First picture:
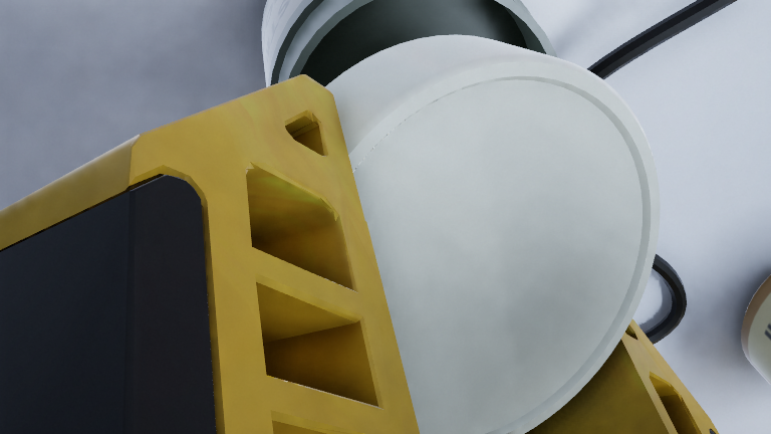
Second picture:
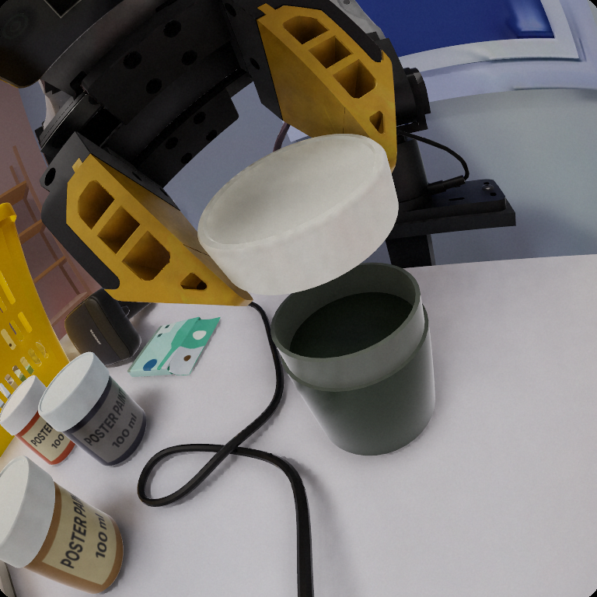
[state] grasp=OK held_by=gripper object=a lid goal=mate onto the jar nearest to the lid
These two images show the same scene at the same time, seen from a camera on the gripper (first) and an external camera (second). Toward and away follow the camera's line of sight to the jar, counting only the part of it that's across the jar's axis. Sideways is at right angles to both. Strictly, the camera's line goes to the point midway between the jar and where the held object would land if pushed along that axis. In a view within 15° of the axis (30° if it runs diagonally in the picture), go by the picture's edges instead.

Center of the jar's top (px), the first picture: [426, 126]
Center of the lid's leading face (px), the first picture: [434, 233]
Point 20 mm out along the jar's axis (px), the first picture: [456, 178]
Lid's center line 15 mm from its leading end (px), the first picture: [493, 278]
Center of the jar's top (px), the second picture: [342, 303]
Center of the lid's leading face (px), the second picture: [304, 221]
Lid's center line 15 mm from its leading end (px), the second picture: [282, 178]
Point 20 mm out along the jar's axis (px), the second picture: [320, 246]
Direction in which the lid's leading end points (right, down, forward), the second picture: [0.39, 0.60, 0.70]
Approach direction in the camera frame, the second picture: [0.36, 0.79, 0.49]
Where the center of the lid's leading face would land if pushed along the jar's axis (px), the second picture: [333, 294]
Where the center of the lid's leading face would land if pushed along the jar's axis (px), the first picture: [398, 155]
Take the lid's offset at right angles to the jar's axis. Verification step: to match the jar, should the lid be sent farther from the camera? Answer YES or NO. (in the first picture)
NO
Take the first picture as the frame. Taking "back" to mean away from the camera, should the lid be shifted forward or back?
forward
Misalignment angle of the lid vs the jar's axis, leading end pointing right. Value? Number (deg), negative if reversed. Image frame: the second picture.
4
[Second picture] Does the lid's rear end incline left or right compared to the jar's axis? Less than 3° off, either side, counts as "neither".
Left
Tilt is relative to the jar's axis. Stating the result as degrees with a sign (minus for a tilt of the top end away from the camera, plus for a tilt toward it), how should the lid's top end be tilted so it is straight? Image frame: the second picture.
-16°
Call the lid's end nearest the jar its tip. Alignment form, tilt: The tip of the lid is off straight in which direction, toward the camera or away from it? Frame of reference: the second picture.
The tip is off straight by 16° away from the camera.
